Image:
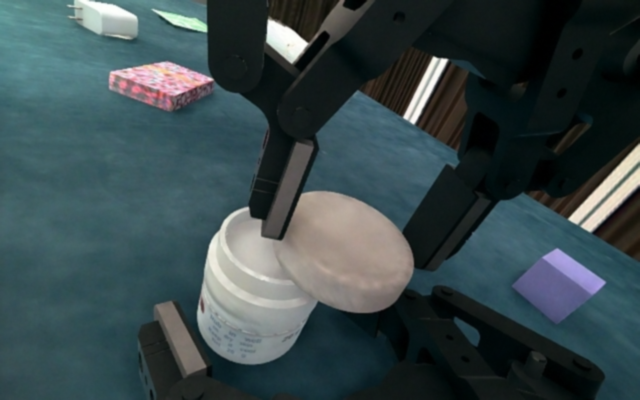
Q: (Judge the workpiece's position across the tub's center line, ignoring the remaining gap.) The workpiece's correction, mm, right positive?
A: -24.4 mm
